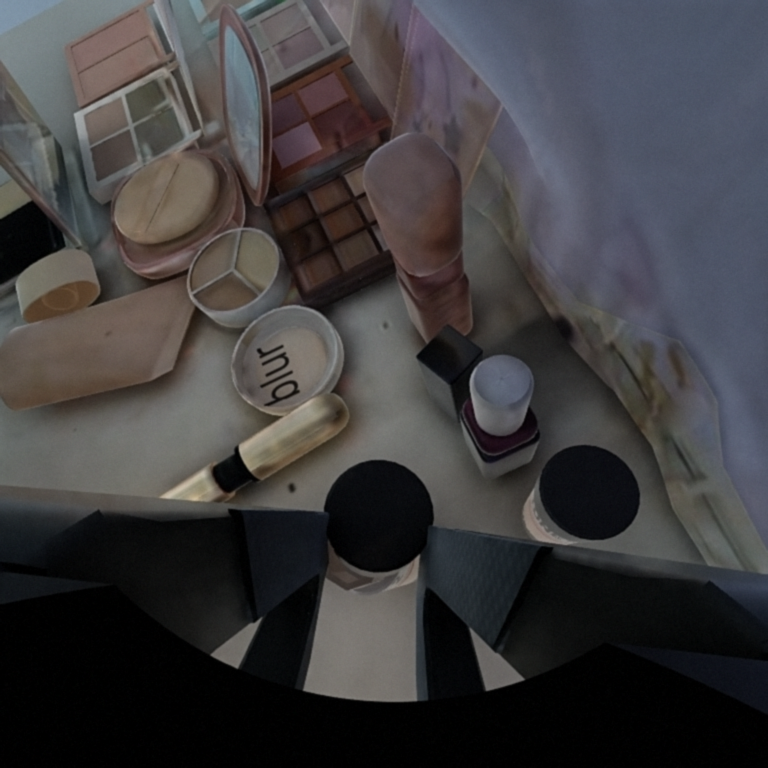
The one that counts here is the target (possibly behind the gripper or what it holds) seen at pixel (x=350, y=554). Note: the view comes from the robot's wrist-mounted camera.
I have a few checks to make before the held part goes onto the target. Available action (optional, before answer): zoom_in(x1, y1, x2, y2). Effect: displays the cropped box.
zoom_in(320, 400, 530, 610)
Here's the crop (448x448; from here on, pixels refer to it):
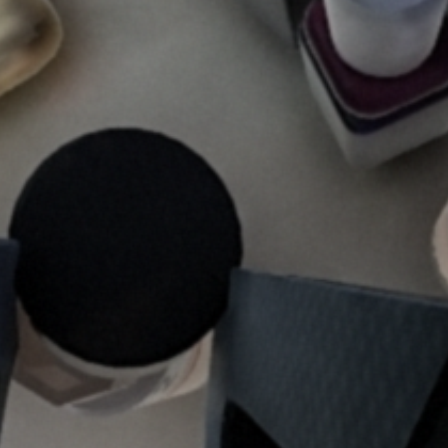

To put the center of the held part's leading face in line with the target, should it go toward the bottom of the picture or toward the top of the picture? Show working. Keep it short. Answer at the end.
Leading end at [120, 270], target at [65, 329]
Gap along the axis ≈ 9.9 mm
Pushed straight on, it lands at [141, 275]
Its miss has a component of 52.7 px toward the top of the picture
Scale that way ≈ 9.9 px/mm
Offset = 52.7 / 9.9 = 5.3 mm
So: Down

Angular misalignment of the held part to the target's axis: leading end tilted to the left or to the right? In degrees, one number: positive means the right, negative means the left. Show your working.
Leading end at [120, 270]
10 mm back along its center line: [123, 252]
If it were straight, that would be at [94, 262]
The difference has a component of 27.6 px to the right
At about 10.98 px/mm, that's 27.6 / 10.98 = 2.5 mm
Its rear end leans asin(2.5 / 10) = 14° that way, so its leading end points to the left
So: -14

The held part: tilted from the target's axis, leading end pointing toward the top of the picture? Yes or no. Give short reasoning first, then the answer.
Leading end at [120, 270]
10 mm back along its center line: [123, 252]
If it were straight, that would be at [94, 262]
The difference has a component of 10.2 px toward the top of the picture
At about 11.73 px/mm, that's 10.2 / 11.73 = 0.9 mm
Its rear end leans asin(0.9 / 10) = 5° that way, so its leading end points toward the bottom of the picture
So: No

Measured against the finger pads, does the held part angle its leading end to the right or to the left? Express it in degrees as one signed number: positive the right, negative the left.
0

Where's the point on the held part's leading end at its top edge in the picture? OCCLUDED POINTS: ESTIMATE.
[120, 169]
